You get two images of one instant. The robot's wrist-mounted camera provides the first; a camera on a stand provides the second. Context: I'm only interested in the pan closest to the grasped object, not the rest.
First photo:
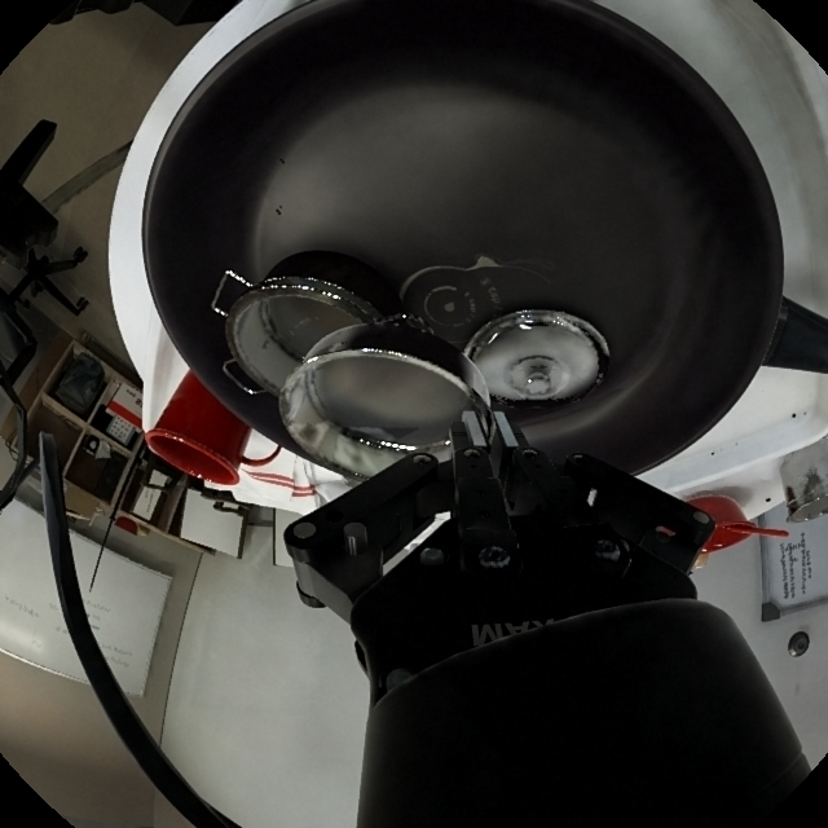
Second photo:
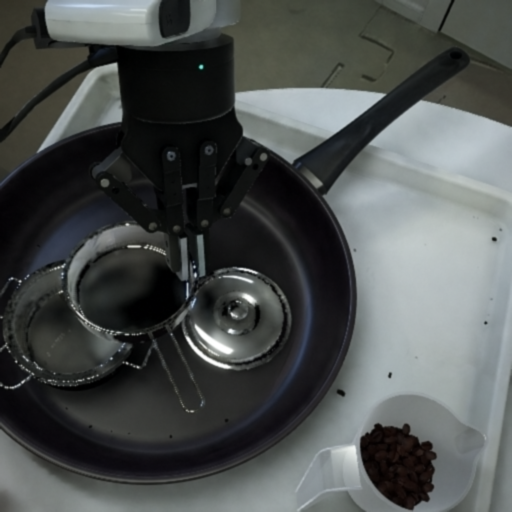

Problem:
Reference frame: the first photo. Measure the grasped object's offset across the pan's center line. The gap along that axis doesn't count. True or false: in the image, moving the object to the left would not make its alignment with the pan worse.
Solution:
False

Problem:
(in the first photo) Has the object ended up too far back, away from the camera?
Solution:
Yes

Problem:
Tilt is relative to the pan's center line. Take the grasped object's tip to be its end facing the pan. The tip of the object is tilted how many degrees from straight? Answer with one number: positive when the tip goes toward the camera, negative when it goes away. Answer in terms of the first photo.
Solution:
-6°

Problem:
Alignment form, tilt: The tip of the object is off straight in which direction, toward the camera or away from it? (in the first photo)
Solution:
The tip is off straight by 6° away from the camera.
